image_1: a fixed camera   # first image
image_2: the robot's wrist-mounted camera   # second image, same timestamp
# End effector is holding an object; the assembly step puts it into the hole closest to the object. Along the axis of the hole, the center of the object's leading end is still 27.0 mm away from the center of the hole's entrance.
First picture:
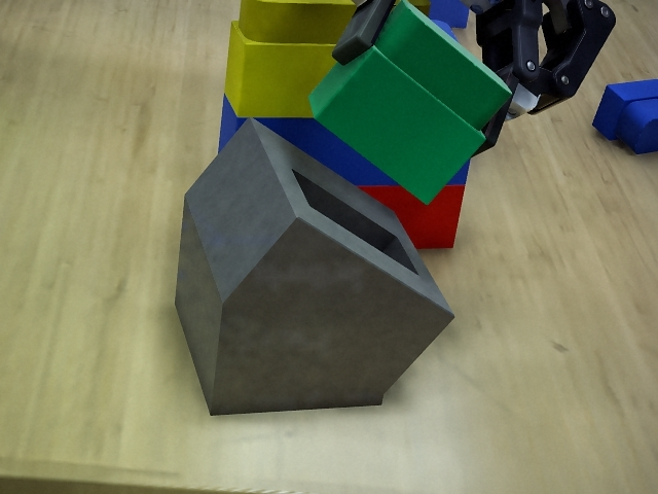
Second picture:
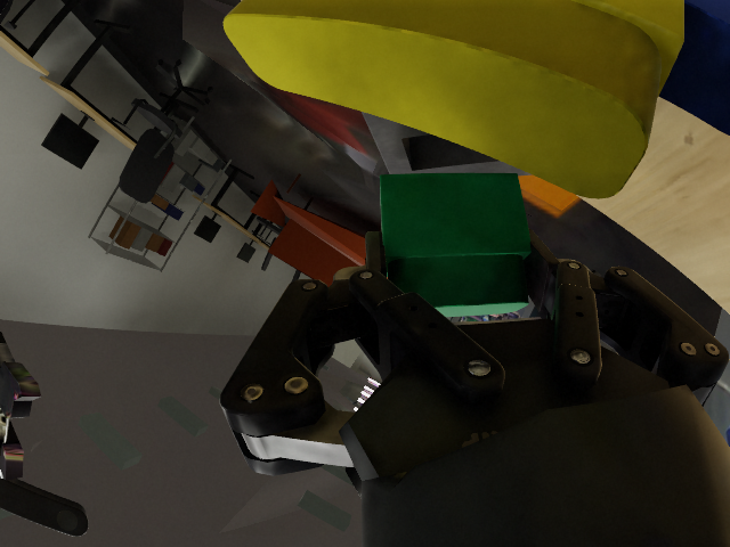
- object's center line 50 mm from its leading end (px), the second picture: [457, 292]
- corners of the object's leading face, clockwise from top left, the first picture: [307, 96], [416, 180], [427, 206], [313, 118]
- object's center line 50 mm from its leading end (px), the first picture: [444, 61]
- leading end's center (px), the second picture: [446, 189]

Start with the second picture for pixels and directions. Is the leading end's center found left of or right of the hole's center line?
left

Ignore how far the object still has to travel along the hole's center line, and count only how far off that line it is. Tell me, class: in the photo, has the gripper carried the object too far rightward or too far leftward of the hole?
It has carried it too far leftward.
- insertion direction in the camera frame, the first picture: [-0.64, 0.73, 0.26]
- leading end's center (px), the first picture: [367, 150]
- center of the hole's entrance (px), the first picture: [355, 222]

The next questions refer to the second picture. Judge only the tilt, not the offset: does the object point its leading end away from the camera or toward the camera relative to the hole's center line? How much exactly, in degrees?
away, 1 degree

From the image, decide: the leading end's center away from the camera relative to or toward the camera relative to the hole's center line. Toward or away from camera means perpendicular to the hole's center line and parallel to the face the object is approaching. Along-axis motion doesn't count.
toward

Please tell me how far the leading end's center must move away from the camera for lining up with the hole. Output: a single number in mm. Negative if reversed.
8.8
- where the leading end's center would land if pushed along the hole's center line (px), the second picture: [440, 142]
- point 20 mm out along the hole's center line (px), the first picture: [385, 188]
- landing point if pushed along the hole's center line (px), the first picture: [327, 197]
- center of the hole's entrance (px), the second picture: [467, 148]

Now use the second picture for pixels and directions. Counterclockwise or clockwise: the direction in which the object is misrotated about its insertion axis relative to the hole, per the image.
clockwise

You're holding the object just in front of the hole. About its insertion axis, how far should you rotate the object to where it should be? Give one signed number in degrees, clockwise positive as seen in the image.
-13°
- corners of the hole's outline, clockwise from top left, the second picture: [401, 138], [531, 124], [524, 158], [411, 170]
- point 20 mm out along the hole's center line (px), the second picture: [473, 181]

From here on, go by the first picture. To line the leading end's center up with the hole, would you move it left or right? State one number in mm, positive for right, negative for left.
16.3

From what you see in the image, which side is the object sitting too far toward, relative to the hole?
The left
